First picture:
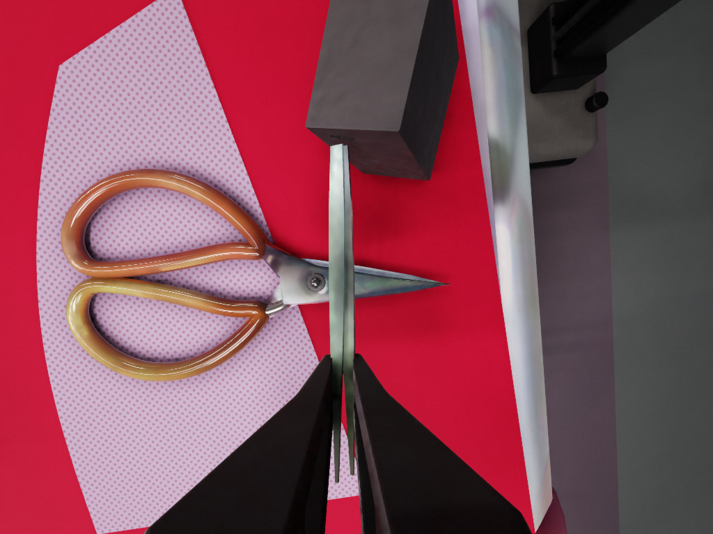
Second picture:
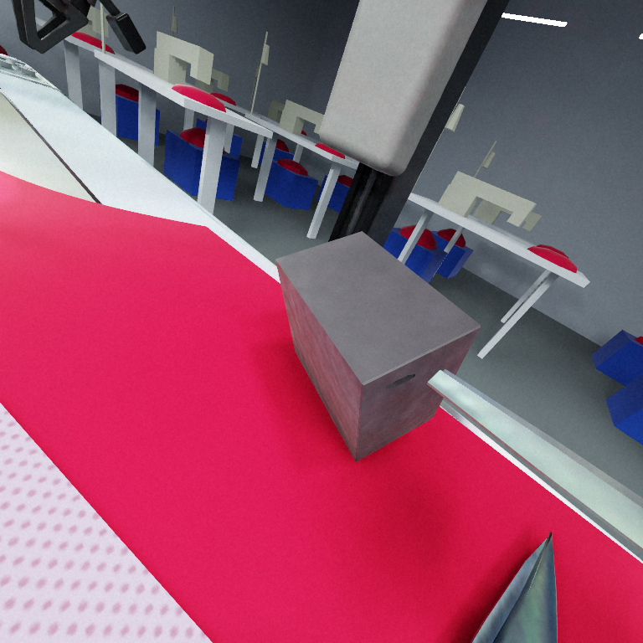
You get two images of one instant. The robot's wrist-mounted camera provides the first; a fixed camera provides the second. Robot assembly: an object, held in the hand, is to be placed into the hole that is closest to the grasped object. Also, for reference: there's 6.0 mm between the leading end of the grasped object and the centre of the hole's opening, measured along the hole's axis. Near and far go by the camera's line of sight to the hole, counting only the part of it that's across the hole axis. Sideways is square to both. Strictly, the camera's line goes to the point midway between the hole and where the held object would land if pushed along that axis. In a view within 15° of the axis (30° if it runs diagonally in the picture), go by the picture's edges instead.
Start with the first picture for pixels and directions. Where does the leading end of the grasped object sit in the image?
[339, 145]
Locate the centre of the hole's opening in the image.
[342, 137]
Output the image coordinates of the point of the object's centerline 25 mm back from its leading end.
[340, 212]
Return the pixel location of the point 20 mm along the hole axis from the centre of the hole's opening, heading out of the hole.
[332, 187]
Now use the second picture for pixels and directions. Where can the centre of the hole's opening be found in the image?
[400, 381]
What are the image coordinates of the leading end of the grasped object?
[435, 375]
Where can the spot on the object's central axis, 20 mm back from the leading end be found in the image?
[520, 436]
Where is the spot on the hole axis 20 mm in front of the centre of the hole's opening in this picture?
[455, 448]
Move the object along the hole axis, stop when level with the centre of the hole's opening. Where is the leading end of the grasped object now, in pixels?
[418, 358]
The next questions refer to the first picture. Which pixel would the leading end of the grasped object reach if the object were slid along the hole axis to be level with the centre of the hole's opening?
[342, 129]
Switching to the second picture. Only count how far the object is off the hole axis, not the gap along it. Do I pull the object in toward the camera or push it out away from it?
Push it out away from the camera, 4.8 mm.
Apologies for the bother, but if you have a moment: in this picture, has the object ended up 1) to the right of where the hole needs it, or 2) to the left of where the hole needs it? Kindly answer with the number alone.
1
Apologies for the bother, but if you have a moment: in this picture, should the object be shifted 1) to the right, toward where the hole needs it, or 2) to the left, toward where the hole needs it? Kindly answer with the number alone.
2
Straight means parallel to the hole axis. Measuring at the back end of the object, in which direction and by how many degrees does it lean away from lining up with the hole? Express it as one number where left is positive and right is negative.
-13°
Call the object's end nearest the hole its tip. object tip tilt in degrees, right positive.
-13
